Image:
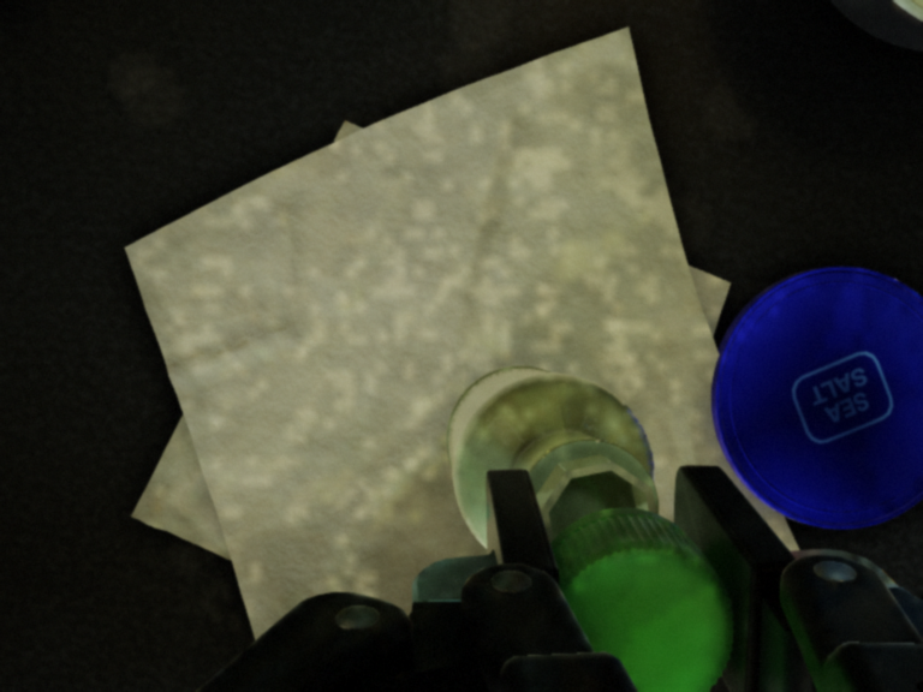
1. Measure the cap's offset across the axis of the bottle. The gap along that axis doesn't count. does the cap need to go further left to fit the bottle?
no
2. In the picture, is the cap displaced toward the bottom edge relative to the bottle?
Yes
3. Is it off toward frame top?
No
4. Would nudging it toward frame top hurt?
No
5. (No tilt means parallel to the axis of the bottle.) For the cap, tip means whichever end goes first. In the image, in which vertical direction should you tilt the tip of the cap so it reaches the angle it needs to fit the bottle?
Down
